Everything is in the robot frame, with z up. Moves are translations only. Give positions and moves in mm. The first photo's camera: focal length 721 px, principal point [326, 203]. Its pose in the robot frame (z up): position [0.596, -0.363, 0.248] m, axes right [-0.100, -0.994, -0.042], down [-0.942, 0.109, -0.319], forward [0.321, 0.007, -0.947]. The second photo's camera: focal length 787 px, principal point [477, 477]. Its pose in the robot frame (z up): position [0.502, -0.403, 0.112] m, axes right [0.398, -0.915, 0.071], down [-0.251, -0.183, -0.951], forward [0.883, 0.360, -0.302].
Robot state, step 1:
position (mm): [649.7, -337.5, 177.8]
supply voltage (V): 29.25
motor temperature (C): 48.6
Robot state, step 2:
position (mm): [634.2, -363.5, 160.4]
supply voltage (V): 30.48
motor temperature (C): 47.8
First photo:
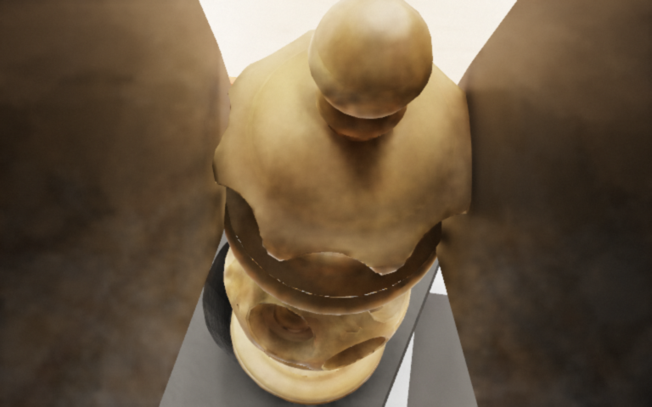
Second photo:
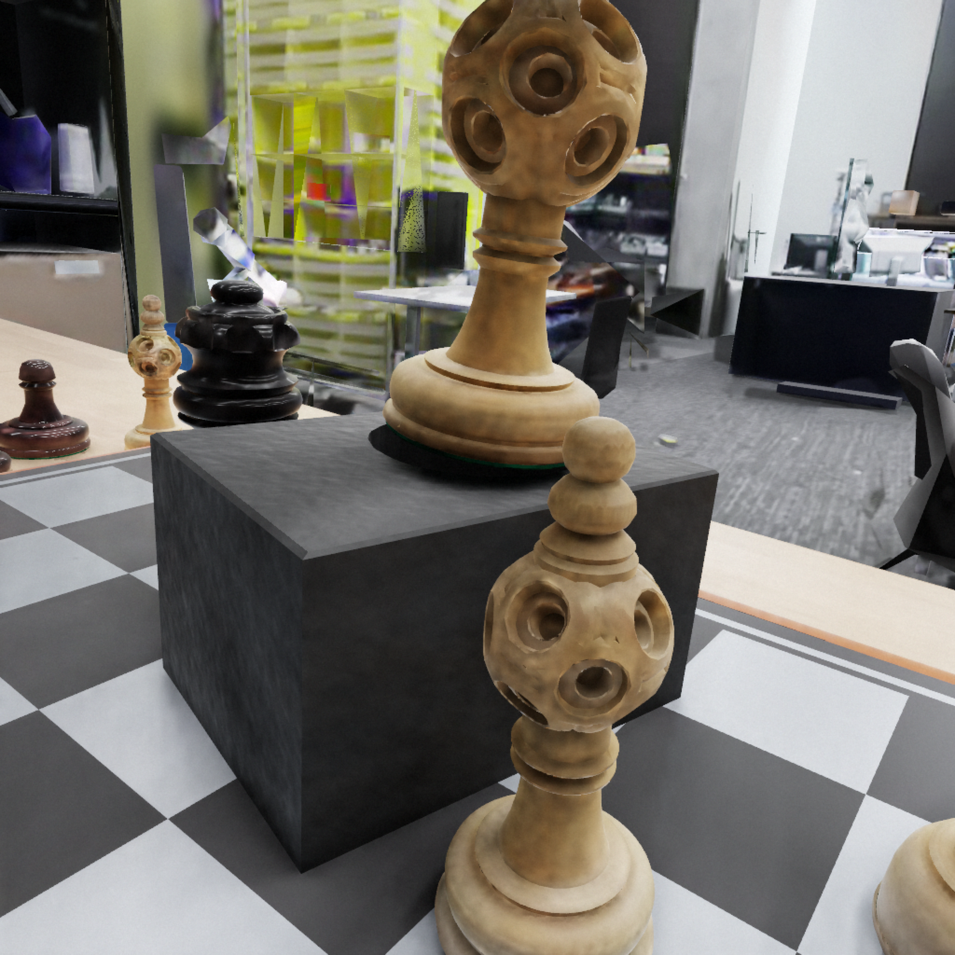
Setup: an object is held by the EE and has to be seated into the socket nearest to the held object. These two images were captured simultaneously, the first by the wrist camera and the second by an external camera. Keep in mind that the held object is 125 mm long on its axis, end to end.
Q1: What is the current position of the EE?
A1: [634.2, -363.5, 160.4]

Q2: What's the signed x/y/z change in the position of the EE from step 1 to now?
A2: [-15.5, -26.0, -17.4]

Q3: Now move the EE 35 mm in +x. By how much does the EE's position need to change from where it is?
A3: [35.0, 0.0, 0.0]

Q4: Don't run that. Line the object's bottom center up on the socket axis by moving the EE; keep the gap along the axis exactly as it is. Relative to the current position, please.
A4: [8.8, 5.4, 0.0]
